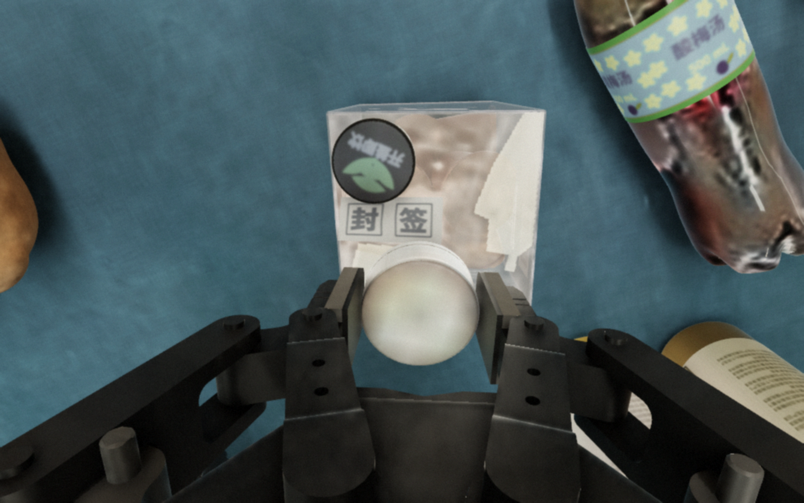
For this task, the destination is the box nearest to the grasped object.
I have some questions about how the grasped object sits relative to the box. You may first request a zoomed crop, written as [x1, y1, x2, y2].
[200, 0, 680, 480]
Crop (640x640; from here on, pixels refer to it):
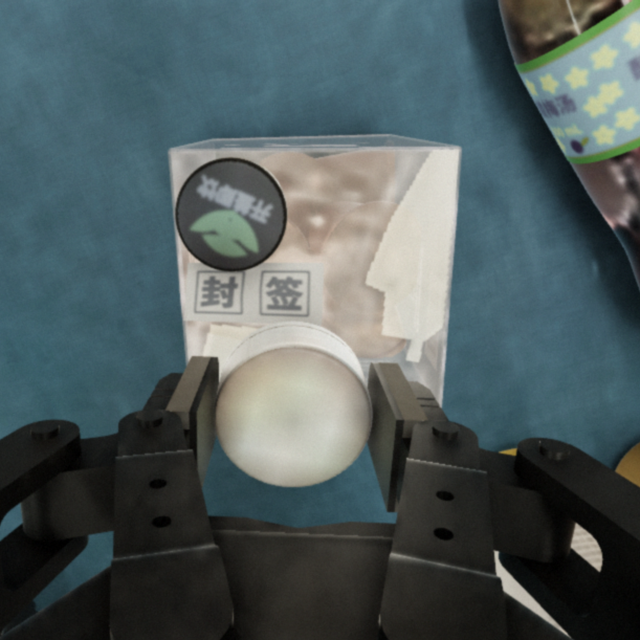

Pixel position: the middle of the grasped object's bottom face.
(291, 389)

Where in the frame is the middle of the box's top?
(315, 291)

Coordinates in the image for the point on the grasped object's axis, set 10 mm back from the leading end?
(292, 405)

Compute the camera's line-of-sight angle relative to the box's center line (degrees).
16

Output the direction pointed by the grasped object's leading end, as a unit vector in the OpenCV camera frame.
[0.02, -0.33, 0.94]

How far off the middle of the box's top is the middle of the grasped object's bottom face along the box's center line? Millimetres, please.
18.3 mm

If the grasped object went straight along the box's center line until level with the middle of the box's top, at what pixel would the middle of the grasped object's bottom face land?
(290, 364)

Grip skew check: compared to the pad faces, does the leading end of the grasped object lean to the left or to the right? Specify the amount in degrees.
1 degree left

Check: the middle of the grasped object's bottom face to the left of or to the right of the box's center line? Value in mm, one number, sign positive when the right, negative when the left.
-10.2

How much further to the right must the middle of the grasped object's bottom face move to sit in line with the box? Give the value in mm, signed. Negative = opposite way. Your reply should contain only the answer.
10.2

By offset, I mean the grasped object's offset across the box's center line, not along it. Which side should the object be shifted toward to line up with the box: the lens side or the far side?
the lens side

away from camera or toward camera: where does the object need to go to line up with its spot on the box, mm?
toward camera, 22.5 mm

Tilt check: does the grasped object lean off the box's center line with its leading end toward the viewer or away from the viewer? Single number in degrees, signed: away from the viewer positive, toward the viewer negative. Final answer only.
1

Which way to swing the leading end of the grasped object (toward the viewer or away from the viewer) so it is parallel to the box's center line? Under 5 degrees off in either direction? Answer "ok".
ok

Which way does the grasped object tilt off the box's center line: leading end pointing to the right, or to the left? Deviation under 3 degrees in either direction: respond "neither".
neither

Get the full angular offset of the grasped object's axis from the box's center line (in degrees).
1

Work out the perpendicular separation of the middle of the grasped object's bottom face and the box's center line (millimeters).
24.7
